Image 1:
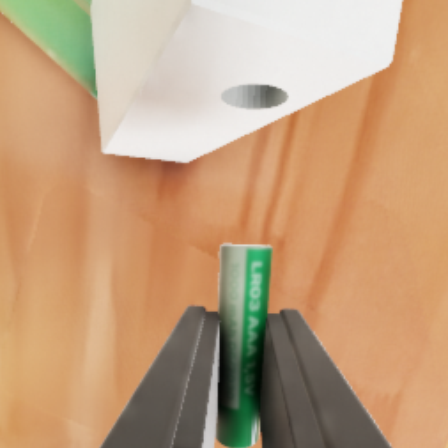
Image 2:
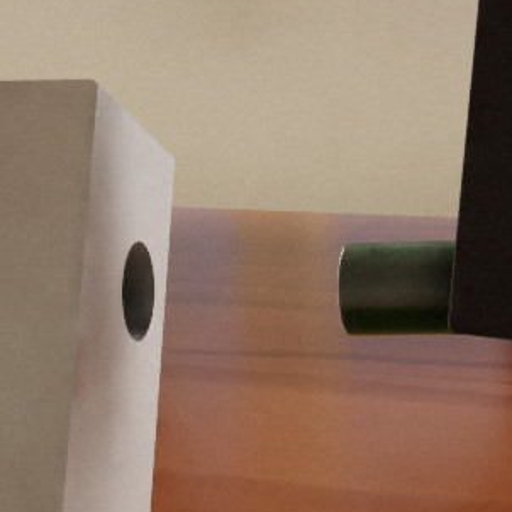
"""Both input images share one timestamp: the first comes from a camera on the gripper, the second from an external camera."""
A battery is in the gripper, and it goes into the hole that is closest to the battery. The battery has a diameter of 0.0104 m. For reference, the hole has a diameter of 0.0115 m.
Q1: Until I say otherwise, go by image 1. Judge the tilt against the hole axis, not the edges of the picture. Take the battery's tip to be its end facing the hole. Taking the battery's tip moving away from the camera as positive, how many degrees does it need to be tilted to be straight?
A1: -2°
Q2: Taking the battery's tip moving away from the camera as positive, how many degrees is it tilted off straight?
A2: 2°
